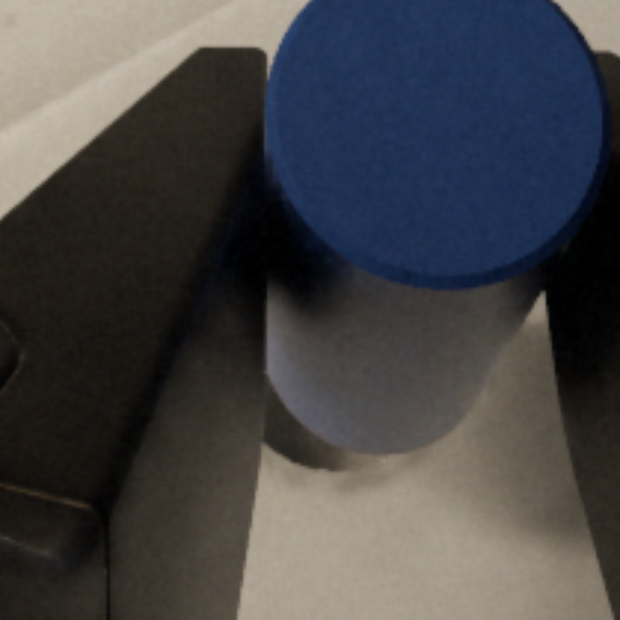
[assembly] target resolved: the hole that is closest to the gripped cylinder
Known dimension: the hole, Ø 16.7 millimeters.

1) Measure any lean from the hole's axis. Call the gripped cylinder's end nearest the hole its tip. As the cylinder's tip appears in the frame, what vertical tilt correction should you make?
Tip tilted down
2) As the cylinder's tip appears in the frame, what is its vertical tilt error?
Tip tilted up
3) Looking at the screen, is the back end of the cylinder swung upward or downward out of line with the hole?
downward
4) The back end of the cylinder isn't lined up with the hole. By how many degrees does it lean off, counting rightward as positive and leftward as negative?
+6°
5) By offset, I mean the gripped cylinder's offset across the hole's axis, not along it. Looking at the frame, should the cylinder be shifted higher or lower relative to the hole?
Higher
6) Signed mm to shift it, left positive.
3.9 mm
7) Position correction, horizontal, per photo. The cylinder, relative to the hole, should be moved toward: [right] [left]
Left
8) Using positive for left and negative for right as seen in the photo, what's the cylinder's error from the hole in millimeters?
-3.9 mm
